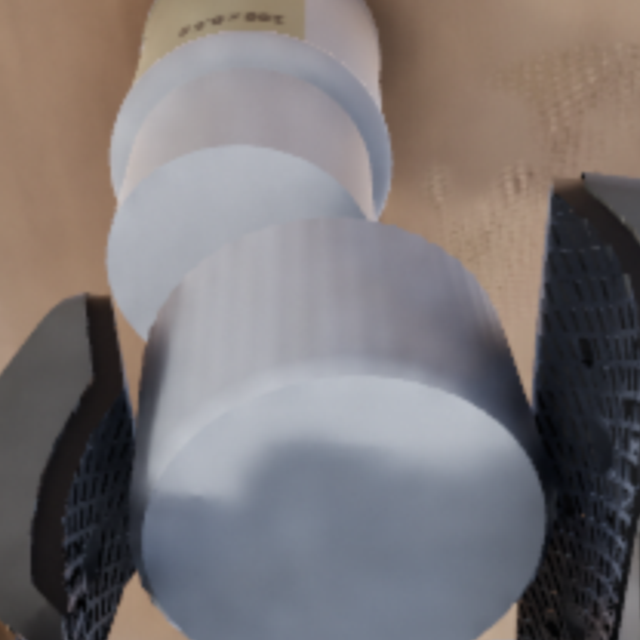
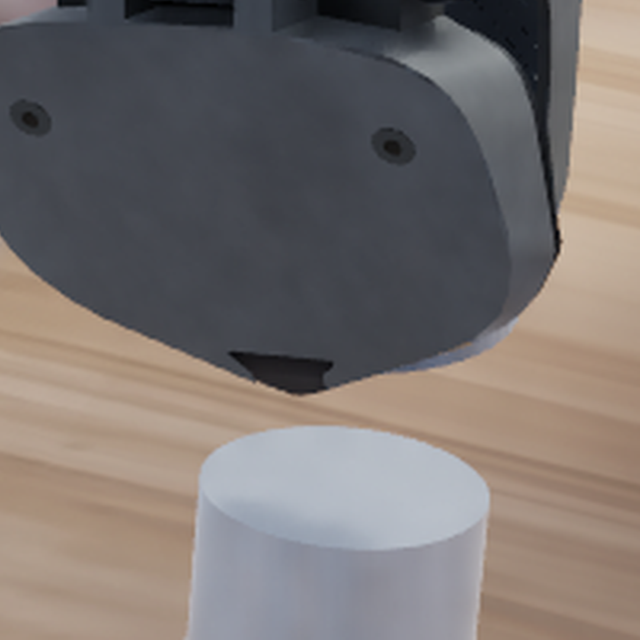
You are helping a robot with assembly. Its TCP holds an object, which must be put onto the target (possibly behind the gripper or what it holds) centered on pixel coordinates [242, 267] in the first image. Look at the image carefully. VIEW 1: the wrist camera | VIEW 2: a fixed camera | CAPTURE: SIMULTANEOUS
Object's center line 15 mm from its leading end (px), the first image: (337, 474)
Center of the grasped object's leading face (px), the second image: (349, 295)
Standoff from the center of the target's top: 26.8 mm
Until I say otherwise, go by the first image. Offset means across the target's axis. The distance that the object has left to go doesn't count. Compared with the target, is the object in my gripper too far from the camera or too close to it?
It's too close to the camera.
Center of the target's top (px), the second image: (345, 486)
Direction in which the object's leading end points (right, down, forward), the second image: [-0.07, 0.91, 0.41]
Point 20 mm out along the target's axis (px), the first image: (233, 365)
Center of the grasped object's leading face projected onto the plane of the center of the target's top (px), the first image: (324, 244)
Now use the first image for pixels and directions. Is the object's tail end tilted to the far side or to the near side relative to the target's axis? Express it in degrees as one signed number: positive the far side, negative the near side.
-1
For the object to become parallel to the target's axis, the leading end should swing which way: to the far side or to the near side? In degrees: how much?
1 degree to the near side
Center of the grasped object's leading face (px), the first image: (325, 378)
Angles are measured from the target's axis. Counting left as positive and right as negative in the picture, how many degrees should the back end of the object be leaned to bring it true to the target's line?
4°
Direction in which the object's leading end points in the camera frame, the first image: [-0.08, -0.51, 0.85]
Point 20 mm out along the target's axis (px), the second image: (360, 319)
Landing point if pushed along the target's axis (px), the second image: (328, 523)
